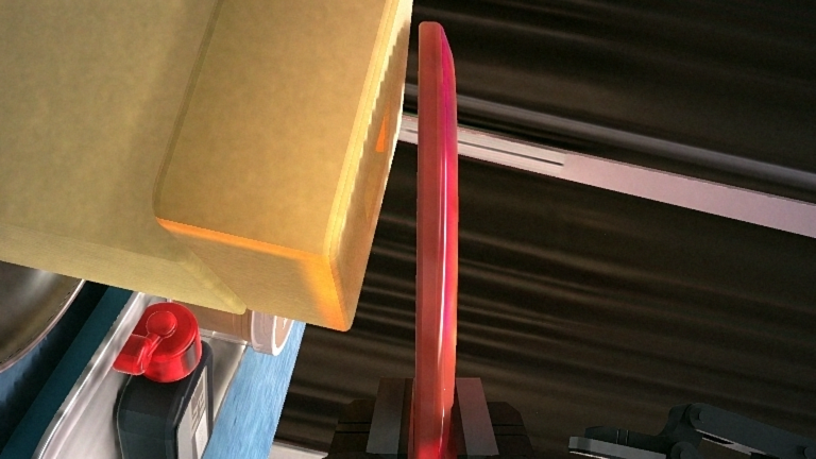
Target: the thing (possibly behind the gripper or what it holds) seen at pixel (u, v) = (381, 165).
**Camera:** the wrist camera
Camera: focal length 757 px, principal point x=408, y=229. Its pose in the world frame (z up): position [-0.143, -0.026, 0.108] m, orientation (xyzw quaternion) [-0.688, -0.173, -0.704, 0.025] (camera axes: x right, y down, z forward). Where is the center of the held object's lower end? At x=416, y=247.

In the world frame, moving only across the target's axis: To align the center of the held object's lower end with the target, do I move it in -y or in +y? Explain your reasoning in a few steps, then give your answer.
Move down in the image ≈ -16.8 mm, along [0.31, -0.95, 0.00]
Move away from the camera ≈ 5.4 mm, along [0.95, 0.31, 0.00]
y: -16.8 × -0.95 + 5.4 × 0.31 = 17.6 mm
Answer: +y

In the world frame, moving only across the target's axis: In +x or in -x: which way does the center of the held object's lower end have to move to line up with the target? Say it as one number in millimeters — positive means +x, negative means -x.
0.0

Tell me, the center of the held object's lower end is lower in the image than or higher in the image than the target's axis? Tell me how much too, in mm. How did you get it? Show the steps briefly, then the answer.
Leading end at x=416, y=247, target at x=381, y=165
Gap along the axis ≈ 12.0 mm
Pushed straight on, it lands at x=364, y=236
Its miss has a component of 73.6 px down in the image
Scale that way ≈ 4.37 px/mm
Offset = 73.6 / 4.37 = 16.8 mm
Answer: 16.8 mm lower

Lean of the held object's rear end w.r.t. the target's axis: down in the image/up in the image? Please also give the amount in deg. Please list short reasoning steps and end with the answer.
Leading end at x=416, y=247
10 mm back along its center line: x=461, y=248
If it were straight, that would be at x=460, y=257
The difference has a component of 8.8 px up in the image
At about 4.44 px/mm, that's 8.8 / 4.44 = 2.0 mm
Its rear end leans asin(2.0 / 10) = 12° that way, so its leading end points down in the image
Answer: 12° up

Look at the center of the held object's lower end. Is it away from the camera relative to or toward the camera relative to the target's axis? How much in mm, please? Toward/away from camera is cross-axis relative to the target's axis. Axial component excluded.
Can't tell exactly from this view: somewhere between 16.0 mm toward and 2.0 mm toward. A closer look or another angle would help.

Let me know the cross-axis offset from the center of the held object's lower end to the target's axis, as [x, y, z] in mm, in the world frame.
[0.0, 17.7, 0.0]

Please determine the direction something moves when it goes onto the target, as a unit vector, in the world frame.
[0.00, 0.00, -1.00]

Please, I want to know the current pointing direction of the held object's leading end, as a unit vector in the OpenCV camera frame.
[-1.00, -0.01, 0.01]

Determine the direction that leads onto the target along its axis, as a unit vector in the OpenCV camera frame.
[-0.98, -0.21, 0.01]

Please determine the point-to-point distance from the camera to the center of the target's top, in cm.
17.6 cm

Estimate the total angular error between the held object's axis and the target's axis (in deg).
11
